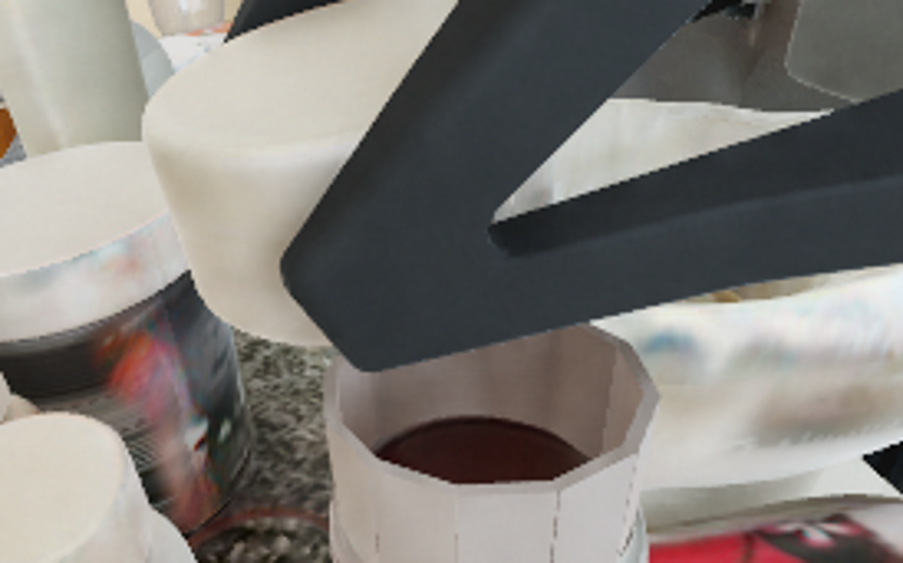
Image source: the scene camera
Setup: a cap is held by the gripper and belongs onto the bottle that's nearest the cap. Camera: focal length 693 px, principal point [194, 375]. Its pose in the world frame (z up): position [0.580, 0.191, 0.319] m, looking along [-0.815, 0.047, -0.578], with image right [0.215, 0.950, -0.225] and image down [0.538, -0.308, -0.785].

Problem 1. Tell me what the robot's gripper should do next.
Tilt the cap's back end 2° right and 5° to the far side, pivoting on its lower end. Move the cap 0.0118 m right and 0.0107 m to the near side. Then push it straight on.

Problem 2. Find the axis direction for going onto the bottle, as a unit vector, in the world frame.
[0.00, 0.00, -1.00]

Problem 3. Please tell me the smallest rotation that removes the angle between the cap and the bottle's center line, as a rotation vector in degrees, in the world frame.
[-4, -3, 0]

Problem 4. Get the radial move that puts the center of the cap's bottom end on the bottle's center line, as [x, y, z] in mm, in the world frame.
[14.7, 6.0, 0.0]

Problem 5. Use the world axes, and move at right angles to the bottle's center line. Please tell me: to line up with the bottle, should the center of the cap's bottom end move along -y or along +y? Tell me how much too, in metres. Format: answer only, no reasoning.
+y, 0.0060 m

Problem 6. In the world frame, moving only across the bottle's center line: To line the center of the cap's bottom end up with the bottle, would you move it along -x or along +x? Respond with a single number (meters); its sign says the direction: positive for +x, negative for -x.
0.0147

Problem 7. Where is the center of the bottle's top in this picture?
[476, 381]

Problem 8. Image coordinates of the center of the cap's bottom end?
[361, 243]

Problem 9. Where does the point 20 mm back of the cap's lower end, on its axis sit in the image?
[334, 72]

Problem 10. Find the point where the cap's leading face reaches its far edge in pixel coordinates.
[364, 164]

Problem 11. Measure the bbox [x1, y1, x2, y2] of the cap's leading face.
[199, 159, 551, 355]

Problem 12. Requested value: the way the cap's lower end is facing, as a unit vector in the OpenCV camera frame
[0.28, 0.73, 0.62]

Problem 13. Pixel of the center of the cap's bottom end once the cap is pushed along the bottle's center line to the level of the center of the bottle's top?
[370, 333]

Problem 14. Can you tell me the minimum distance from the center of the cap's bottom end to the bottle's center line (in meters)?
0.0159 m
